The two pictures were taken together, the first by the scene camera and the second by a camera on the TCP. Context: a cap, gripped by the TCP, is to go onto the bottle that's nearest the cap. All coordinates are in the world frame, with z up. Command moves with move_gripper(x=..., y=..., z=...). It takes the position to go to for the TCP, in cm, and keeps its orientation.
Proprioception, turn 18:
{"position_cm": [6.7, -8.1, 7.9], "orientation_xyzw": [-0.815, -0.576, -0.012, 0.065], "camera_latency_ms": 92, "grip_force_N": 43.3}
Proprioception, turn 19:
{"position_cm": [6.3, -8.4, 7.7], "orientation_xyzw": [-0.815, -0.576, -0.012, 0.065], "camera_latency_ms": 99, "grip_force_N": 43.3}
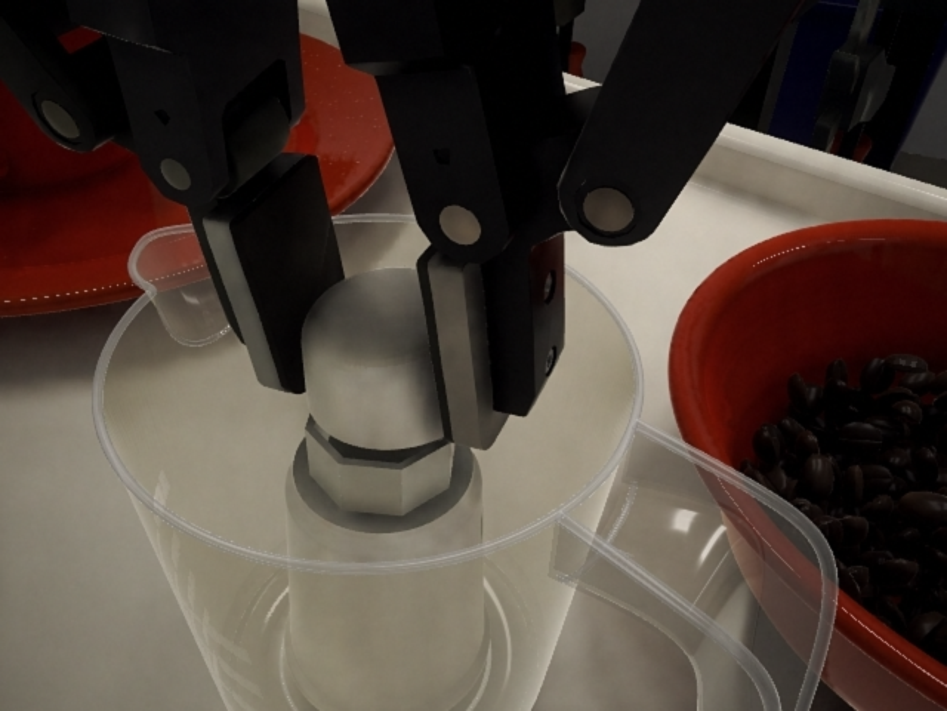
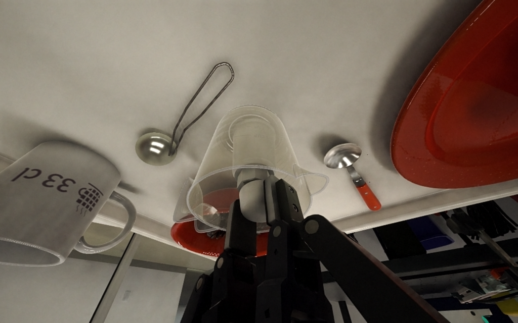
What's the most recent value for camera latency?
99 ms

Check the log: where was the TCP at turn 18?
[6.7, -8.1, 7.9]

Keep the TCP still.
move_gripper(x=6.3, y=-8.4, z=7.7)
